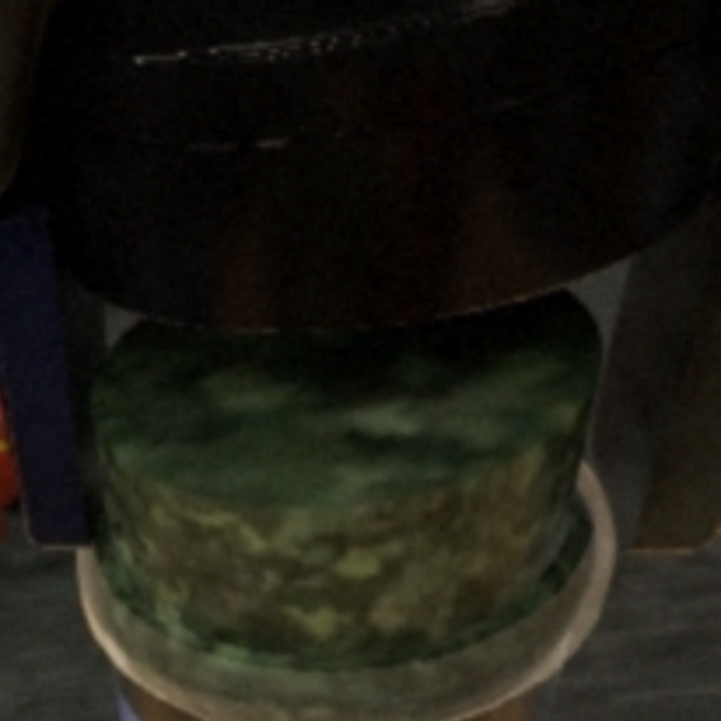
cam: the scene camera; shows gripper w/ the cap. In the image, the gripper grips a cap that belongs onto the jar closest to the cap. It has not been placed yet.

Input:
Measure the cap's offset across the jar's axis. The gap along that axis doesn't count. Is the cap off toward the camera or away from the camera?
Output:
away from the camera

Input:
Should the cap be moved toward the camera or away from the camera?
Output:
toward the camera

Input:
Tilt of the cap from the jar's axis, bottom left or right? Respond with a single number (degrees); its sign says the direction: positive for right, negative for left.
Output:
-1.0

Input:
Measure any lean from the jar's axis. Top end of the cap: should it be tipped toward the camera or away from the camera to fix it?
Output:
toward

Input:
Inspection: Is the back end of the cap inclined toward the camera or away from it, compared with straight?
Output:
The back end is inclined 4.7° away from the camera.

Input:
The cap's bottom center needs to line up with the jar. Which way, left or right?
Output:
Left

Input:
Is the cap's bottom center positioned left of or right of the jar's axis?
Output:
Right
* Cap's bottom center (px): [353, 199]
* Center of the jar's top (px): [324, 361]
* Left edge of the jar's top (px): [91, 381]
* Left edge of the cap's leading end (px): [68, 236]
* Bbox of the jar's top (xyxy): [89, 245, 604, 508]
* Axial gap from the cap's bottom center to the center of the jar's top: 10.7 mm
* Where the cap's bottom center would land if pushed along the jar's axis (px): [349, 310]
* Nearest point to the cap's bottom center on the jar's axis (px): [326, 249]
